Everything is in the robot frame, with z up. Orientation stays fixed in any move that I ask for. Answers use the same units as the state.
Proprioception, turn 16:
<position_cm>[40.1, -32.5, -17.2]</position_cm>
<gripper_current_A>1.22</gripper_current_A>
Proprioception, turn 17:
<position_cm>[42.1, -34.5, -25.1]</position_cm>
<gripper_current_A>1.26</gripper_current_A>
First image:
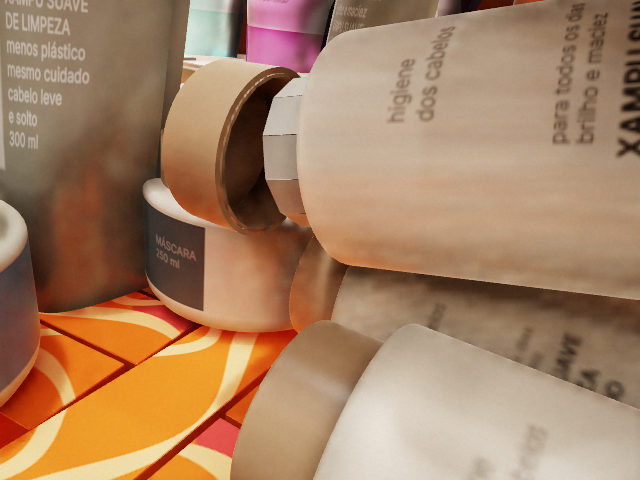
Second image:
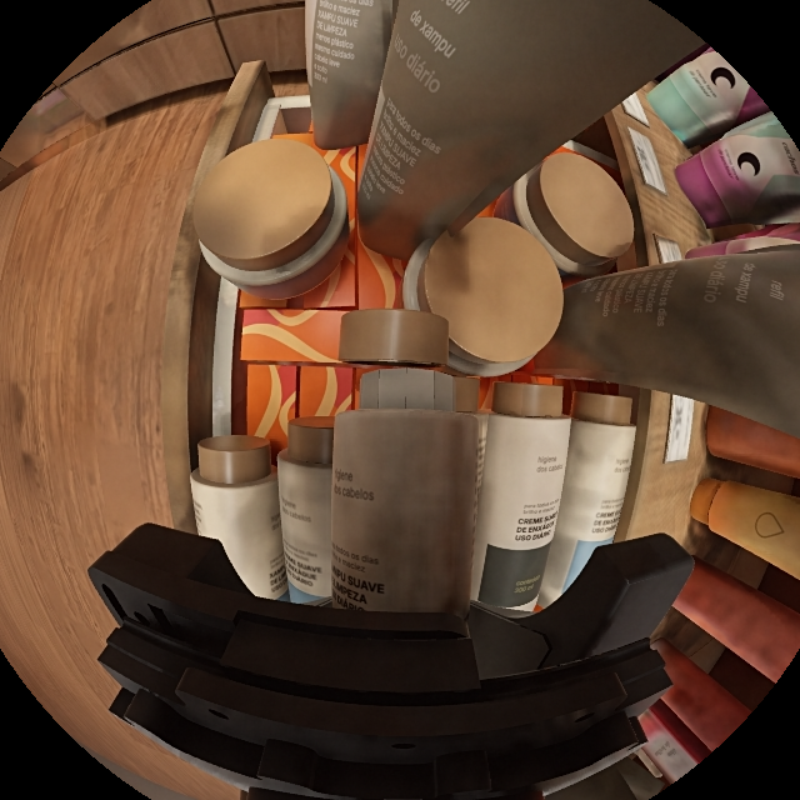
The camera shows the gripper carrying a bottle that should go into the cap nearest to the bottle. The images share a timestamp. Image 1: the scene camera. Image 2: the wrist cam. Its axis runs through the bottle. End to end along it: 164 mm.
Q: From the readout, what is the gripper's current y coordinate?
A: -34.5 cm
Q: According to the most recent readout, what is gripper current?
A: 1.26 A
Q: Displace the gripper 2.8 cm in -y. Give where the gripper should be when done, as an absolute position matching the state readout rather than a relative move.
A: [42.1, -37.3, -25.1]
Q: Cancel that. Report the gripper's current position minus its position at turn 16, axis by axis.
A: [2.0, -2.0, -7.9]
